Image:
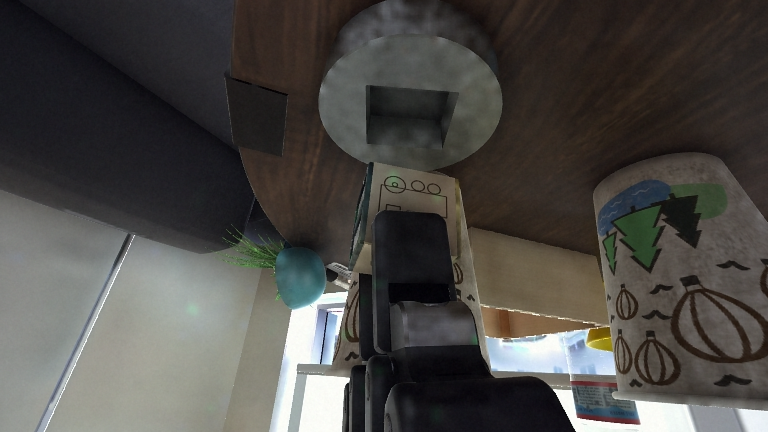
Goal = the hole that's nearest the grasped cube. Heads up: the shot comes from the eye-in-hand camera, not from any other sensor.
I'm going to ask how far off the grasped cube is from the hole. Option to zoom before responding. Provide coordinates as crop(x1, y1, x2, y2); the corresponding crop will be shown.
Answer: crop(310, 10, 520, 220)
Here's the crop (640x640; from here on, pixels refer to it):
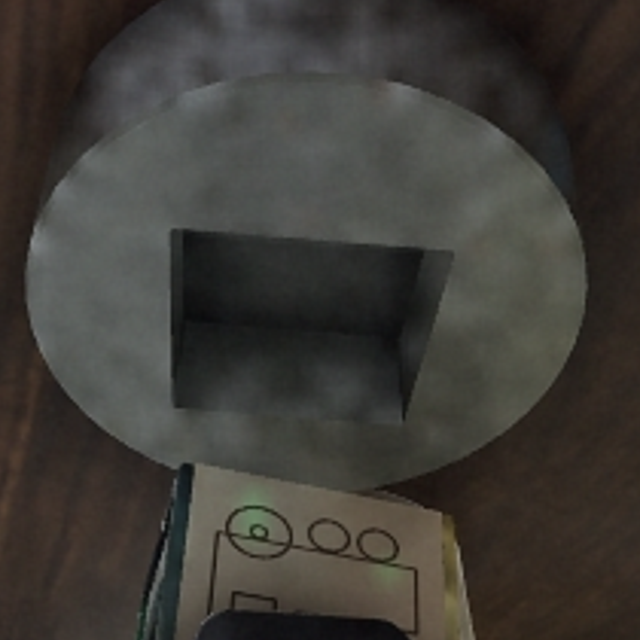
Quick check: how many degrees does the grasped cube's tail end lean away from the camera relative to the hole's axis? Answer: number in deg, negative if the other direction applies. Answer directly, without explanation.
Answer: -1
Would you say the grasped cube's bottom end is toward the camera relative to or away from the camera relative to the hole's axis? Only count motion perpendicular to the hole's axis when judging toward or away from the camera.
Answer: away
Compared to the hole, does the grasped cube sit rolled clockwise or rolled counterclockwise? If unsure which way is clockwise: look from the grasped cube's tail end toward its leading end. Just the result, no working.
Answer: clockwise
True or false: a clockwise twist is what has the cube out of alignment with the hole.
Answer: True
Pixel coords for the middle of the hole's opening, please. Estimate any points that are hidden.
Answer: (298, 338)
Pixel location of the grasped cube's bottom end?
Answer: (285, 553)
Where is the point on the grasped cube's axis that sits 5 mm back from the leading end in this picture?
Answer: (283, 588)
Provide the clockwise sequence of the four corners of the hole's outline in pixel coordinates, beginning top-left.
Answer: (169, 228), (456, 251), (402, 425), (172, 407)
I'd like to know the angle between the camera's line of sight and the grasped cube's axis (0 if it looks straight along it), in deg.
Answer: 57°
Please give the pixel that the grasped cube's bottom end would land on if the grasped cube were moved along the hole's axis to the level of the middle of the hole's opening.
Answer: (295, 355)
